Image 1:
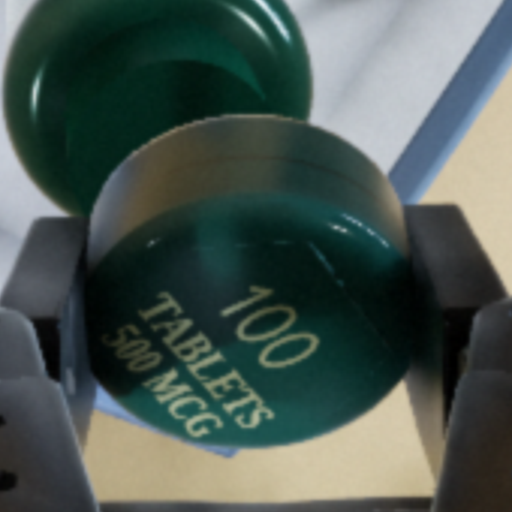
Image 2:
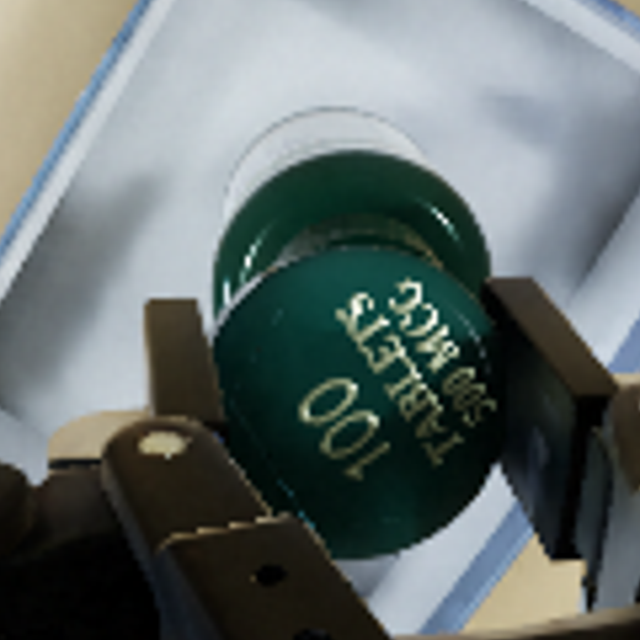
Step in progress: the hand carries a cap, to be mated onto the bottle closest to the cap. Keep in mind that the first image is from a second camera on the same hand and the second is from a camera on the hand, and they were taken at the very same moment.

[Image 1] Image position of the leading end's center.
[245, 242]
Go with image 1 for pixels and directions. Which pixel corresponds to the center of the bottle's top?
[175, 161]
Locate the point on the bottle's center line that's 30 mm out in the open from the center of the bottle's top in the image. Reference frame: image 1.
[200, 255]
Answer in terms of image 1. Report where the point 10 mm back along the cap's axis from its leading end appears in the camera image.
[248, 295]
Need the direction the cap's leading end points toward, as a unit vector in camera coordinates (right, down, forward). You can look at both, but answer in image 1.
[0.01, -0.62, 0.78]
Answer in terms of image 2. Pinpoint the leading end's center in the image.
[336, 394]
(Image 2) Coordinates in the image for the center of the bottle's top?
[364, 330]
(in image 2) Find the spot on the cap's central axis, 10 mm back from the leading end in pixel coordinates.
[349, 400]
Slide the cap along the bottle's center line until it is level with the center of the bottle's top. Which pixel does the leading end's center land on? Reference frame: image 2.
[327, 337]
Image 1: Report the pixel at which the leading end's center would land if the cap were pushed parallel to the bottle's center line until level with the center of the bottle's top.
[216, 153]
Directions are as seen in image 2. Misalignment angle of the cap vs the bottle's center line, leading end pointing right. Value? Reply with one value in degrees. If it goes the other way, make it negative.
-9
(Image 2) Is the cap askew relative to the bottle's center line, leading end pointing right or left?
Left
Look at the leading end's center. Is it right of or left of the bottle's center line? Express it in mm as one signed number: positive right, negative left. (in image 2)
-5.9
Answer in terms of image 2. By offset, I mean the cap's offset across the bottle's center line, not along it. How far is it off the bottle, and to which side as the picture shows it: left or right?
5.9 mm to the left
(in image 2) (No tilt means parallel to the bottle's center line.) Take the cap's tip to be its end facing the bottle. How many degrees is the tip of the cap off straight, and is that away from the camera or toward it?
11°, away from the camera
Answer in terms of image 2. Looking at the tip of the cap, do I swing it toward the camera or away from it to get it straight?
Toward
